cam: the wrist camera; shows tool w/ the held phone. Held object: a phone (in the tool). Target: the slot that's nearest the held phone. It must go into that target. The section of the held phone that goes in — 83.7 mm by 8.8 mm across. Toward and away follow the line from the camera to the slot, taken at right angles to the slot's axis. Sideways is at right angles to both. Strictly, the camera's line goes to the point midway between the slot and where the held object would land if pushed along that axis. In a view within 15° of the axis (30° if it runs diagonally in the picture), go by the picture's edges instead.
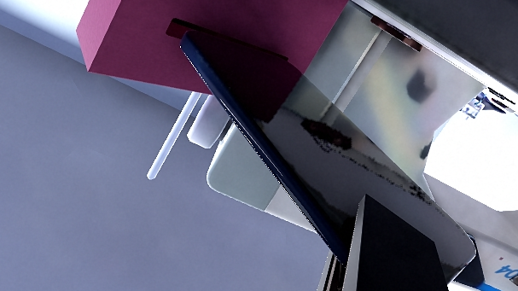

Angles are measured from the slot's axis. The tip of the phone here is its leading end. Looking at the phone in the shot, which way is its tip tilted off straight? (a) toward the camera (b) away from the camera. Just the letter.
a

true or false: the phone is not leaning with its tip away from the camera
true
